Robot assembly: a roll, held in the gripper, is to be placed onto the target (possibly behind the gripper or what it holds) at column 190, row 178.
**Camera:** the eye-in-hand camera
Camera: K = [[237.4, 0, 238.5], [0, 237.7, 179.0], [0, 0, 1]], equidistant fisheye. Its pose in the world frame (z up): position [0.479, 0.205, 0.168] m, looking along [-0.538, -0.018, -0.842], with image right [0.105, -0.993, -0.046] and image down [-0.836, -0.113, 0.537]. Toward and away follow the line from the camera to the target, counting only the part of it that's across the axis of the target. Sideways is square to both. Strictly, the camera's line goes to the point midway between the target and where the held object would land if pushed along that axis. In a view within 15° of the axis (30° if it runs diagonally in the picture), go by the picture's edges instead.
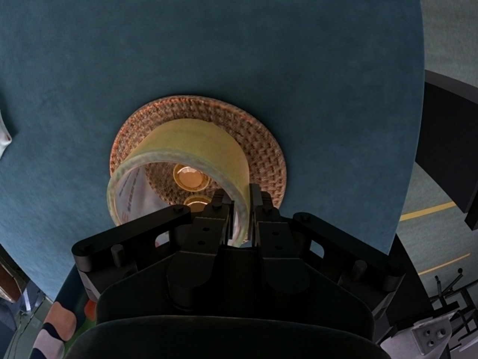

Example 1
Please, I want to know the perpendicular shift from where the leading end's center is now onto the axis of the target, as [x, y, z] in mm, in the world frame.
[-4.9, 0.9, 0.0]

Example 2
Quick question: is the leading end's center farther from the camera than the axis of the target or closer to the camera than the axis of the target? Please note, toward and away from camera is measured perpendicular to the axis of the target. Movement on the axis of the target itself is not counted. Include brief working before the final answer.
Leading end at [191, 174], target at [190, 178]
Gap along the axis ≈ 1.7 mm
Pushed straight on, it lands at [191, 173]
Its miss has a component of 5.2 px closer to the camera
Scale that way ≈ 1.05 px/mm
Offset = 5.2 / 1.05 = 5.0 mm
Final answer: closer

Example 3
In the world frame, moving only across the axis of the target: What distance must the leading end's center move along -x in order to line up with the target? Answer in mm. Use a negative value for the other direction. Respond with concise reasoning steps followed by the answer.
Move right ≈ 0.7 mm, along [-0.32, -0.95, 0.00]
Move farther from the camera ≈ 4.9 mm, along [-0.95, 0.32, 0.00]
x: 0.7 × -0.32 + 4.9 × -0.95 = -4.9 mm
Final answer: +4.9

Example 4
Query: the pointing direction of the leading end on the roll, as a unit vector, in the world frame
[-0.01, 0.01, -1.00]

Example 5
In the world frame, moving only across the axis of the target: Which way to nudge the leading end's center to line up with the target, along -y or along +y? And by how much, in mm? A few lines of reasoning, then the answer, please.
Move right ≈ 0.7 mm, along [-0.32, -0.95, 0.00]
Move farther from the camera ≈ 4.9 mm, along [-0.95, 0.32, 0.00]
y: 0.7 × -0.95 + 4.9 × 0.32 = 0.9 mm
Final answer: 0.9 mm +y

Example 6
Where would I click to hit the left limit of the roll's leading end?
[138, 152]

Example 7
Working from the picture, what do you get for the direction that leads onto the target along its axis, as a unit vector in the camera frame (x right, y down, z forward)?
[0.05, -0.54, 0.84]

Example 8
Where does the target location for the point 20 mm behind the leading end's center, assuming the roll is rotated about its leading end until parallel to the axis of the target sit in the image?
[185, 188]
